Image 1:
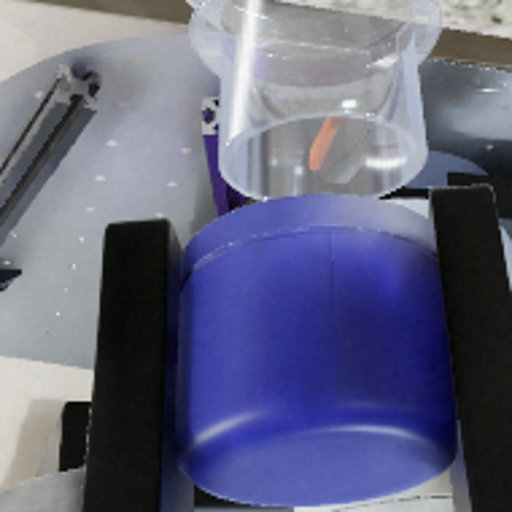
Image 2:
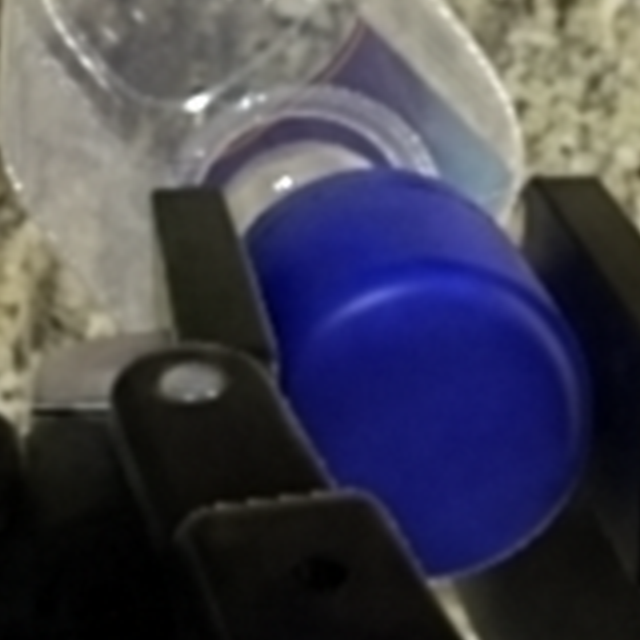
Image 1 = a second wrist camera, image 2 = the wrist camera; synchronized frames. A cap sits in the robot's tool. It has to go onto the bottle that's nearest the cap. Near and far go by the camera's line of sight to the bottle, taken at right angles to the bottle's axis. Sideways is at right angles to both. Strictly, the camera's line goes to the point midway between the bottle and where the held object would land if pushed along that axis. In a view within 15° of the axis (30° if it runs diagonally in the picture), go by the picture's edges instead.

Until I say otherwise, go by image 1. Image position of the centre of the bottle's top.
(324, 161)

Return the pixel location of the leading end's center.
(316, 259)

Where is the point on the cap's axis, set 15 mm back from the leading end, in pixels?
(320, 389)

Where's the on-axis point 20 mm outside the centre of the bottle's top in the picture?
(332, 324)

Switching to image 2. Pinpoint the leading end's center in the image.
(368, 314)

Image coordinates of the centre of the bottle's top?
(331, 284)

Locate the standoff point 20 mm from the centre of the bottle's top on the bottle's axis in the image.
(369, 362)

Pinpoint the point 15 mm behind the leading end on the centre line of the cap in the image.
(404, 389)

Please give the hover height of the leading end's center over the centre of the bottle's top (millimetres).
11.8 mm

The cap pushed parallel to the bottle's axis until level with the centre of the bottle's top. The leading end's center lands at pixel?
(346, 271)

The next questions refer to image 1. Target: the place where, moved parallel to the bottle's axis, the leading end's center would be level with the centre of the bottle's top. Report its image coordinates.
(311, 167)

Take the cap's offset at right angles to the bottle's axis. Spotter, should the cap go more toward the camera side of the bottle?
Yes

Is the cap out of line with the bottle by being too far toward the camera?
No

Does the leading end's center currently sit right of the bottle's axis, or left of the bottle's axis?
Left

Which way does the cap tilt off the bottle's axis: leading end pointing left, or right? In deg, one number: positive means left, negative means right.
-1

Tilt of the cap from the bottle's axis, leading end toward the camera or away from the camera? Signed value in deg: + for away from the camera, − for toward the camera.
4

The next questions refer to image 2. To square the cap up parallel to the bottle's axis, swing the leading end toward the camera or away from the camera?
Away
